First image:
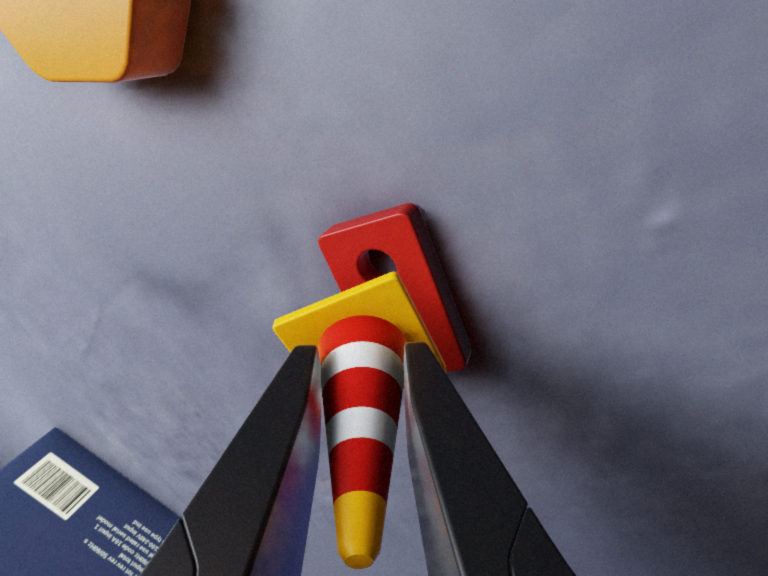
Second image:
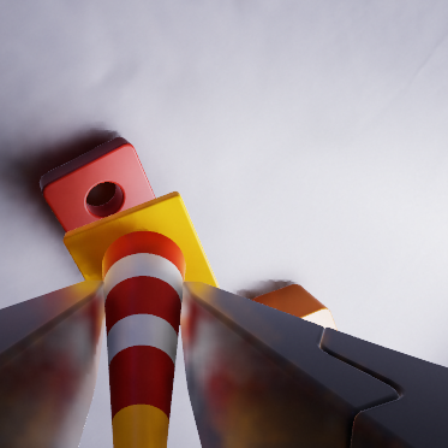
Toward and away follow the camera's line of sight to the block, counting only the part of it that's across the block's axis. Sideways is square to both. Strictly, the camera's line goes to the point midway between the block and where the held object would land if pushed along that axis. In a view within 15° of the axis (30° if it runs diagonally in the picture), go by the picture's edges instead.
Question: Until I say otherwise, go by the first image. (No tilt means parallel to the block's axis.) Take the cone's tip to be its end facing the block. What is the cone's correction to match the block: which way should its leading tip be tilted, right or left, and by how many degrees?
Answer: Right, 20 degrees

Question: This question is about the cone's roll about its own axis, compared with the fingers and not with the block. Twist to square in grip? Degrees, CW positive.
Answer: +24°

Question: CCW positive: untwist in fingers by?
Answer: -24°
